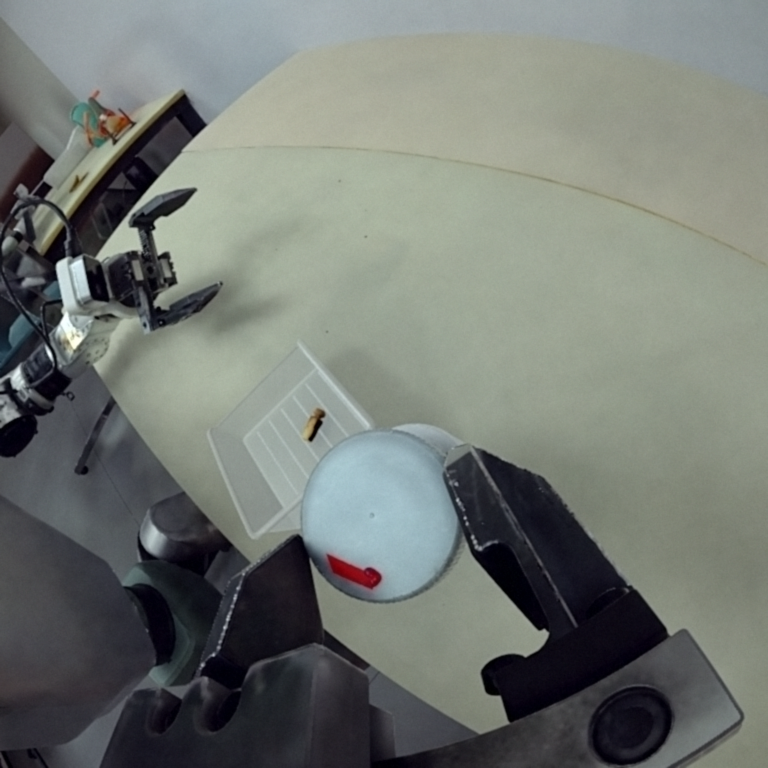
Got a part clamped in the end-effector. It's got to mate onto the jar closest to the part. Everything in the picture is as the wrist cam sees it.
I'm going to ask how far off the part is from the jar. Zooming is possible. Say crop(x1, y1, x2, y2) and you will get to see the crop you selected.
crop(210, 340, 520, 650)
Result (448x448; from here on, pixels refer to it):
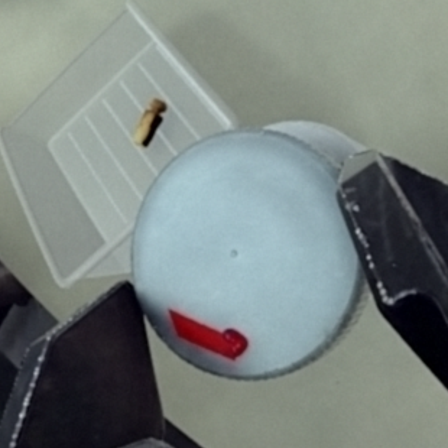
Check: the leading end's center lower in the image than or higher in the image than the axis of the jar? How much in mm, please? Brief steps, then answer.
Leading end at [254, 254], jar at [286, 211]
Gap along the axis ≈ 17.0 mm
Pushed straight on, it lands at [277, 258]
Its miss has a component of 47.6 px toward the bottom of the picture
Scale that way ≈ 4.24 px/mm
Offset = 47.6 / 4.24 = 11.2 mm
Final answer: lower, 11.2 mm
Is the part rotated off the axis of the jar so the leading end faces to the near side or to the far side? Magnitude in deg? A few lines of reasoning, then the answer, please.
If it were straight, the part would be seen about 19° from end-on
It's seen about 24° from end-on
Its tail end leans 24 - 19 = 5° to the far side, so its leading end points to the near side
Final answer: near side, 5°
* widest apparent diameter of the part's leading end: 241 px
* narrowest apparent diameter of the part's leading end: 226 px
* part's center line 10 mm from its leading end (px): [232, 253]
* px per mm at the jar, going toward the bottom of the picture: 4.2
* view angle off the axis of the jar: 17°
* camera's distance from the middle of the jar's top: 13.3 cm
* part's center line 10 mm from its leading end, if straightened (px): [237, 252]
